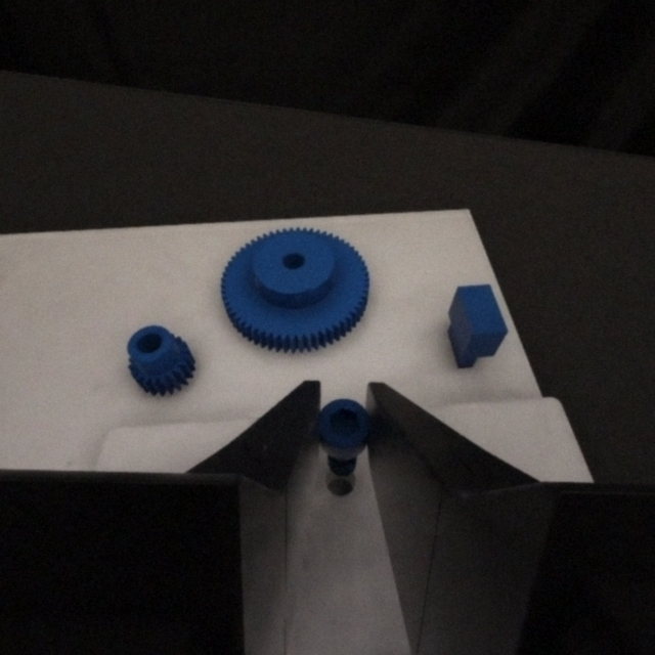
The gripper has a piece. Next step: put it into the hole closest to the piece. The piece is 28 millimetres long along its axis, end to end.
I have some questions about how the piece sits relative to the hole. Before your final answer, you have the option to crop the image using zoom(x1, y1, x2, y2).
zoom(280, 410, 400, 530)
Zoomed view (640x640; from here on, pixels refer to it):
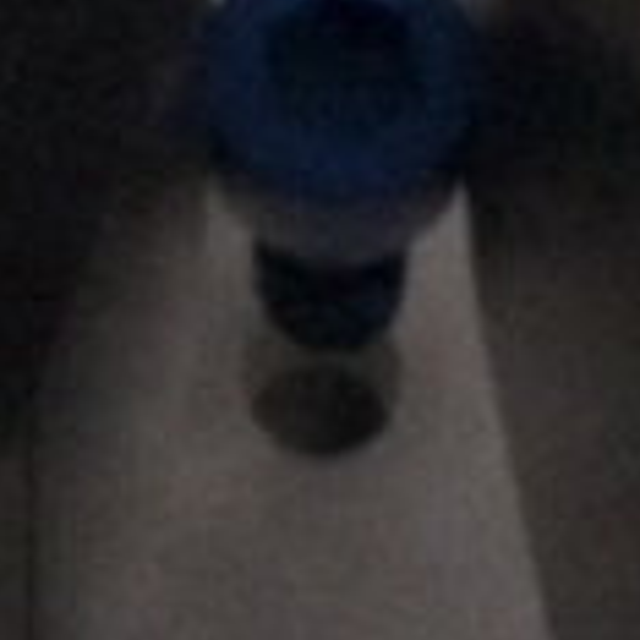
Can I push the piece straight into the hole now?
Not yet. Shift the piece 2.8 mm to the near side. Then slide it straight in.
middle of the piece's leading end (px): (330, 278)
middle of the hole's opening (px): (320, 373)
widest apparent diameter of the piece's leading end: 152 px
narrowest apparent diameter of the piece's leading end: 148 px
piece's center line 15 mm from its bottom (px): (334, 174)
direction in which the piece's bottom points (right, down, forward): [0.01, 0.59, 0.81]
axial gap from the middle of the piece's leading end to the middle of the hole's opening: 8.2 mm
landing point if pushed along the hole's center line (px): (327, 324)
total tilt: 1°
